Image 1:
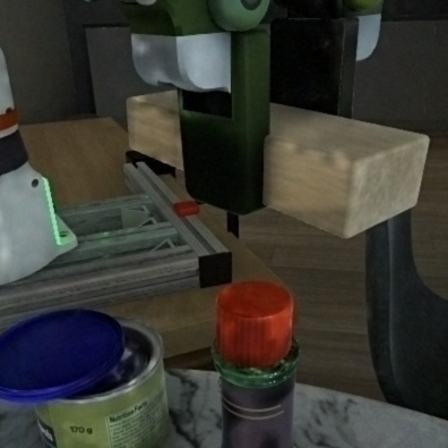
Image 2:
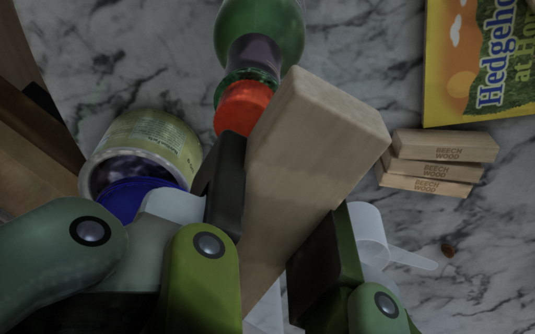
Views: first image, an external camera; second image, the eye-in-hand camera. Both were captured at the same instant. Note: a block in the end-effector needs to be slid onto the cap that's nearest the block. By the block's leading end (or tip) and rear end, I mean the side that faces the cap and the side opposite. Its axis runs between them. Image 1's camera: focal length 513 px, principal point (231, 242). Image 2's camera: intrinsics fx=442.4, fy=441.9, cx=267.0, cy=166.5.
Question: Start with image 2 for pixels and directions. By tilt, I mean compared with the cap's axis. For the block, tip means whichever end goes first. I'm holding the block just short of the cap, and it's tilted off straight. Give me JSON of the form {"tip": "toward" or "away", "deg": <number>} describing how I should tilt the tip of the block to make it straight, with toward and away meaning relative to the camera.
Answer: {"tip": "toward", "deg": 2}

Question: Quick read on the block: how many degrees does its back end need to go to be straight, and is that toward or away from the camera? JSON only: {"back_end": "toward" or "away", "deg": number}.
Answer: {"back_end": "away", "deg": 2}

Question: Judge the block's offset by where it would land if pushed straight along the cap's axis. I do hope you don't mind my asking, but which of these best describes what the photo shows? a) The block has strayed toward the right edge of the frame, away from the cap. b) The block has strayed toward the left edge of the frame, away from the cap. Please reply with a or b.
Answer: a

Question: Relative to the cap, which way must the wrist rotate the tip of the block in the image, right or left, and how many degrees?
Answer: Right, 2 degrees

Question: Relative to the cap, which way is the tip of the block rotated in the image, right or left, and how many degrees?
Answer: Left, 2 degrees

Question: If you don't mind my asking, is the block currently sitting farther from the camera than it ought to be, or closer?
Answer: closer

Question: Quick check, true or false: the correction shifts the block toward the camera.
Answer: False

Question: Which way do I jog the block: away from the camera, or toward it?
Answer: away
